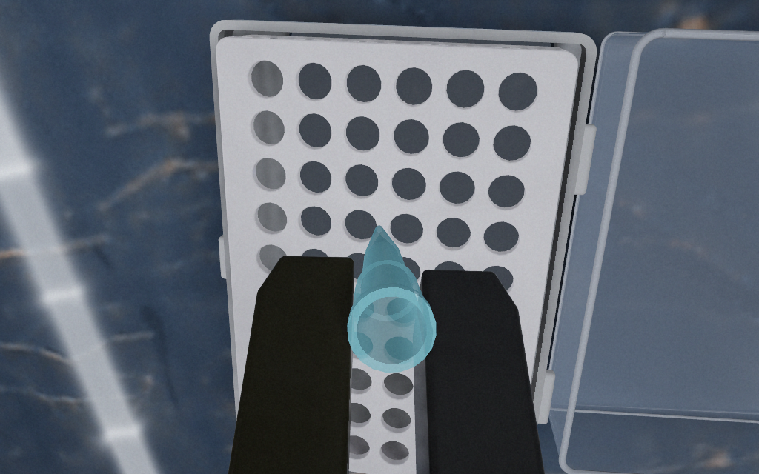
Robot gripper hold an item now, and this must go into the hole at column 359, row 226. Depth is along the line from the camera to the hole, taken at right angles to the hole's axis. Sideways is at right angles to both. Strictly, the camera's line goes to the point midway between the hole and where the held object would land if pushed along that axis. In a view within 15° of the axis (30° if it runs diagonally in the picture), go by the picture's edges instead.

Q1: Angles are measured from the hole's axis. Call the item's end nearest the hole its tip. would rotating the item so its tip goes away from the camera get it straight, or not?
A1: no

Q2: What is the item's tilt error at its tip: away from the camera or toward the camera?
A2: The tip is off by 14.9° away from the camera.

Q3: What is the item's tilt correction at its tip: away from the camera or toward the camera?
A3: The tip needs 14.9° toward the camera.

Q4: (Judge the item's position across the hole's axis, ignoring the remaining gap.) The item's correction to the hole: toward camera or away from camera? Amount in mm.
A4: Away from camera, 2.8 mm.

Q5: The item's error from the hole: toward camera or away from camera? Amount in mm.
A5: Toward camera, 2.8 mm.

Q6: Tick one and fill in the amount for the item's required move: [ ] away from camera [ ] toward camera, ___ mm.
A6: Away from camera, 2.8 mm

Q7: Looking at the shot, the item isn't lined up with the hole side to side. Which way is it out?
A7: Right

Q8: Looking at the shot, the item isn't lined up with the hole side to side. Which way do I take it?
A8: Left

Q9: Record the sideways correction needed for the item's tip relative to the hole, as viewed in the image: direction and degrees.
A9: Right, 4.1°

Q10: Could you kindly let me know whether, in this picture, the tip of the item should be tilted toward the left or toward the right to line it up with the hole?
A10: The tip should be tilted toward the right.

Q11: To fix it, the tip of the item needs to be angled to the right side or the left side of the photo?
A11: It needs to be angled to the right side.
